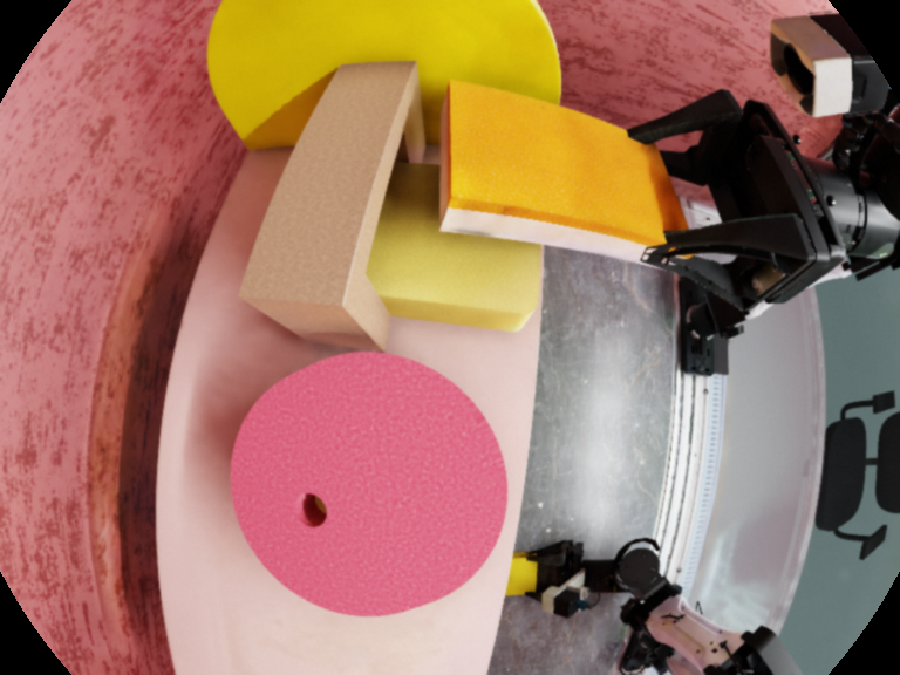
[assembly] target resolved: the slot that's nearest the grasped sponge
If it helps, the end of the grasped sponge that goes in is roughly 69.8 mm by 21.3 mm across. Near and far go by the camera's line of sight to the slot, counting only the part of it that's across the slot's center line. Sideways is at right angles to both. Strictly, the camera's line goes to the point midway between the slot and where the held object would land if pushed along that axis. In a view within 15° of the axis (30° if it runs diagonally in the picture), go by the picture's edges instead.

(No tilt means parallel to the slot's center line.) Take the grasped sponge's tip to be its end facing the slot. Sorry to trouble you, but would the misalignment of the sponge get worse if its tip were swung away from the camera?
No
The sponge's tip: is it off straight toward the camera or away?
Toward, by 15°.
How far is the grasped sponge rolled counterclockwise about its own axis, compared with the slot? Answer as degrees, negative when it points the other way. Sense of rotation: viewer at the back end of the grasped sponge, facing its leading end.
-2
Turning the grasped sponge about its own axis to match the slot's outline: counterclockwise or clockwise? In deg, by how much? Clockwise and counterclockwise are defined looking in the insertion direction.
2° counterclockwise
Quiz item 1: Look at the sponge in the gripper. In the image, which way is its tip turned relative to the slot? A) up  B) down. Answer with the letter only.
A
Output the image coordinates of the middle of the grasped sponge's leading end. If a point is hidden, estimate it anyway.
[444, 145]
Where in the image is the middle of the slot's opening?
[390, 207]
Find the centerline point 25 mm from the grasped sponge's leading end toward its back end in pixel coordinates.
[504, 156]
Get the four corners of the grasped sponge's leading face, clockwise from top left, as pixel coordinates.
[449, 78], [451, 196], [438, 231], [439, 113]
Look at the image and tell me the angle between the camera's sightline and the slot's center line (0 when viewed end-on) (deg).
76
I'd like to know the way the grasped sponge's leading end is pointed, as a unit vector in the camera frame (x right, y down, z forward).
[-0.97, -0.05, -0.22]
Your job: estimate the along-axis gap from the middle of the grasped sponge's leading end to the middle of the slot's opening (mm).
19.6
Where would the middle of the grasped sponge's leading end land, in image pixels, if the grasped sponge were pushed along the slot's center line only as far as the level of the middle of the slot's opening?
[395, 143]
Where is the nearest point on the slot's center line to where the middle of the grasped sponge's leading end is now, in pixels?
[438, 210]
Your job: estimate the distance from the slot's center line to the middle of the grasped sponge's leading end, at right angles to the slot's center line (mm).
26.5
